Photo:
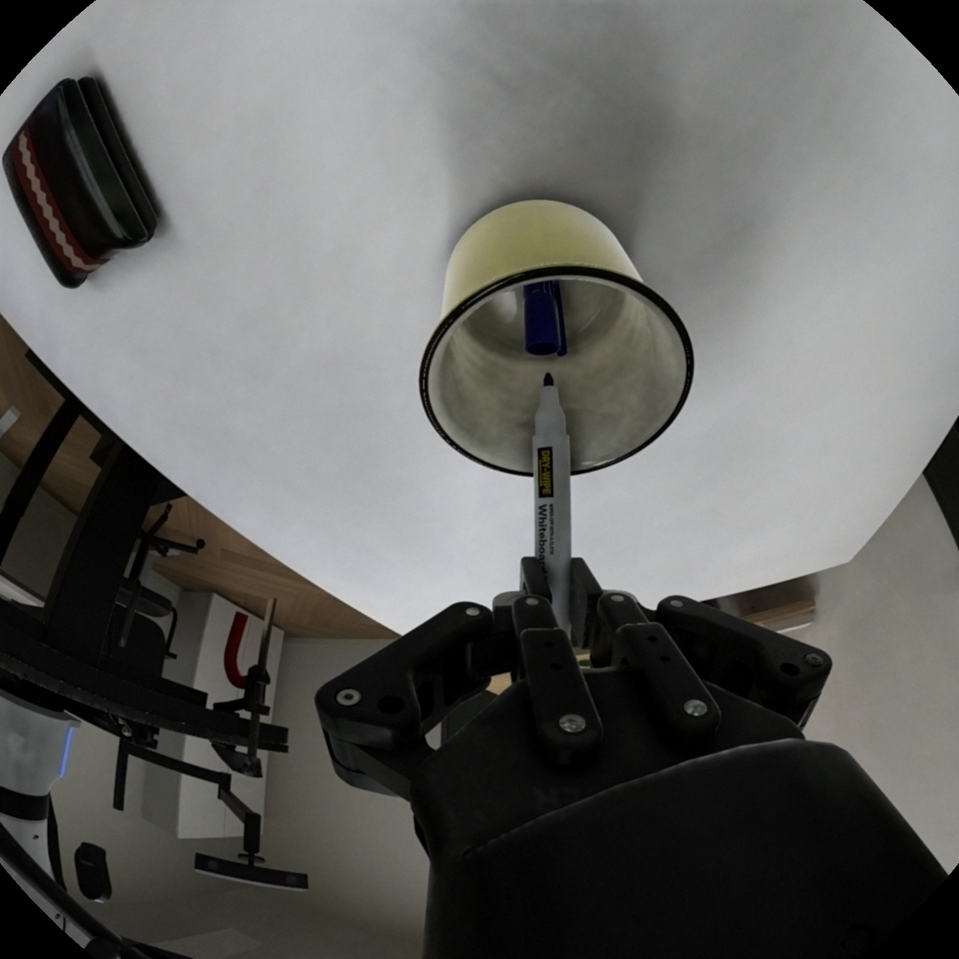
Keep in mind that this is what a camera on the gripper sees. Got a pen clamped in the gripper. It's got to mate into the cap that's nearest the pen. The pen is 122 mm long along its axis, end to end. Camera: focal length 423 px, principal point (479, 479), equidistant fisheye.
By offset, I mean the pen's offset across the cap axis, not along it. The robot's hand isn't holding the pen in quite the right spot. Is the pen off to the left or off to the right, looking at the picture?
It's off to the right.
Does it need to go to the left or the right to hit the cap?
left
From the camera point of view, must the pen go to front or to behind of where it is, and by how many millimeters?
To front, 1.7 mm
